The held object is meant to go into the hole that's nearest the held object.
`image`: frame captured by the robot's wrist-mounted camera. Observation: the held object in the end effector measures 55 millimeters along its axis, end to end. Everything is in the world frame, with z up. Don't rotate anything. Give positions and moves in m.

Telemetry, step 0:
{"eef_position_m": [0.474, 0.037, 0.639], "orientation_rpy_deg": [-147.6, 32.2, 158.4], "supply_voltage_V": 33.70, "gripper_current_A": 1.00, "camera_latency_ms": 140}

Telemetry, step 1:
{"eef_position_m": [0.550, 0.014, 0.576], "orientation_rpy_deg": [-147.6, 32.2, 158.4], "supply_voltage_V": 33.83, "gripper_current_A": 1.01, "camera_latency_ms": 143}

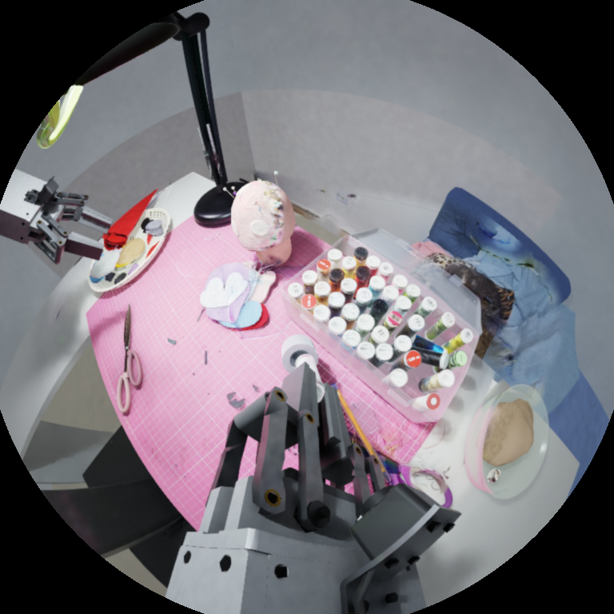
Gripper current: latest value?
1.01 A
